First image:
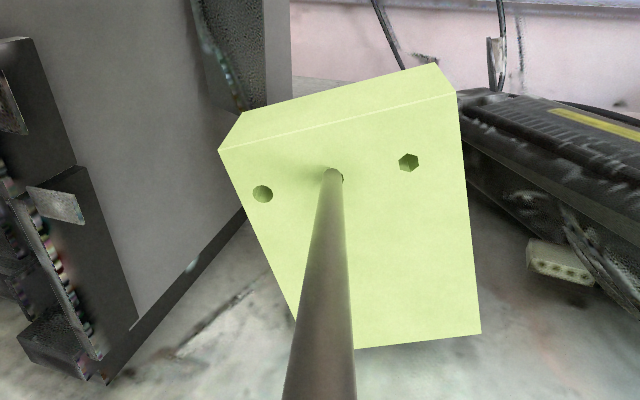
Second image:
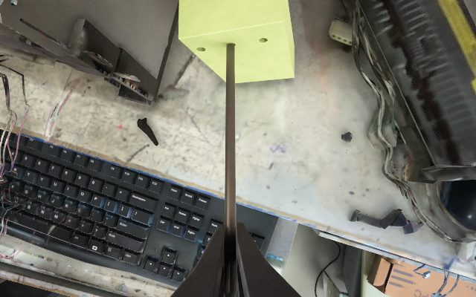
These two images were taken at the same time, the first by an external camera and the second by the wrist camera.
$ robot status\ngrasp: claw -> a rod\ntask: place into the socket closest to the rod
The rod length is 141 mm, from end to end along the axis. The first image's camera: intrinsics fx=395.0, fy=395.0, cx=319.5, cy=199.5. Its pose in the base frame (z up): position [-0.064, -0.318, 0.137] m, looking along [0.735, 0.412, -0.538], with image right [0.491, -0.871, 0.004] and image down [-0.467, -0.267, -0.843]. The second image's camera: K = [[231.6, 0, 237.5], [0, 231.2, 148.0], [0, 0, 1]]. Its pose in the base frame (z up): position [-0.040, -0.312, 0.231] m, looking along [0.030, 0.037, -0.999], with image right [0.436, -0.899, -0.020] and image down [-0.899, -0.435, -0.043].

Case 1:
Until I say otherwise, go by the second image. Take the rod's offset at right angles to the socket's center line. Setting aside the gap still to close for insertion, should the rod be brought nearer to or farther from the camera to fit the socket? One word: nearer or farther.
farther
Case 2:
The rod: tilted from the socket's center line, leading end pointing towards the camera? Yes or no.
No
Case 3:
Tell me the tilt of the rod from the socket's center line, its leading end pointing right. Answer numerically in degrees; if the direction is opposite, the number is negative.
-0.4
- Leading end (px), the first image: (332, 177)
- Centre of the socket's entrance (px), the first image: (332, 179)
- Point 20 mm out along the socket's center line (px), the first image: (329, 219)
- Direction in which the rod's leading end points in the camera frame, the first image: [0.04, -0.25, 0.97]
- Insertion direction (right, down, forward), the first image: [0.07, -0.54, 0.84]
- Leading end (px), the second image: (230, 46)
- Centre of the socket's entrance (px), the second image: (230, 44)
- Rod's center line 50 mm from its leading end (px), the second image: (230, 114)
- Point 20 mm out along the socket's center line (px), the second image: (230, 74)
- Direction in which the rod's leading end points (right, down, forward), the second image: [-0.01, -0.94, 0.35]
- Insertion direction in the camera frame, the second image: [0.01, -1.00, 0.04]
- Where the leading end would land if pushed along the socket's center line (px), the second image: (230, 43)
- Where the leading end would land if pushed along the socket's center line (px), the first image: (332, 174)
